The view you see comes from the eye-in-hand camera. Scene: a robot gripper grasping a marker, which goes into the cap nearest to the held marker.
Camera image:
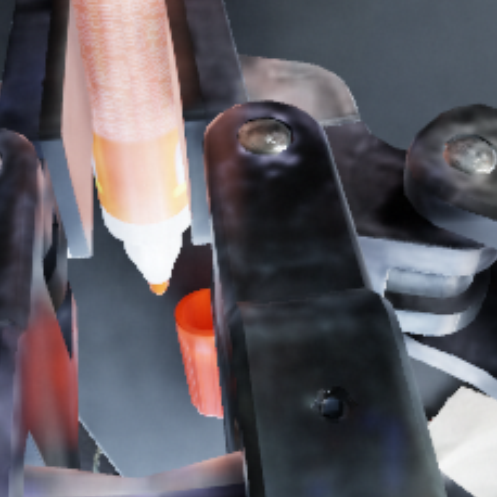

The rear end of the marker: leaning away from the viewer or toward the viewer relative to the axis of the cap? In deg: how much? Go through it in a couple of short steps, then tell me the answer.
If it were straight, the marker would be seen about 49° from end-on
It's seen about 35° from end-on
Its rear end leans 49 - 35 = 14° toward the viewer, so its leading end points away from the viewer
Final answer: Toward, 14°
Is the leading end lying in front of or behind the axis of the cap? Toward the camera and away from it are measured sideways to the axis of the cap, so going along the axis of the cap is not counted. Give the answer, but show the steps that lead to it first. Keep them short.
Leading end at (159, 293), cap at (210, 310)
Gap along the axis ≈ 3.9 mm
Pushed straight in, it lands at (161, 307)
Its miss has a component of 8.7 px away from the viewer
Scale that way ≈ 3.31 px/mm
Offset = 8.7 / 3.31 = 2.6 mm
Final answer: Behind
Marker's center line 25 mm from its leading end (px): (148, 211)
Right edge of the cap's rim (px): (239, 307)
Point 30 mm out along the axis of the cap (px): (199, 187)
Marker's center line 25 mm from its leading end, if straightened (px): (146, 189)
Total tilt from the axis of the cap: 14°
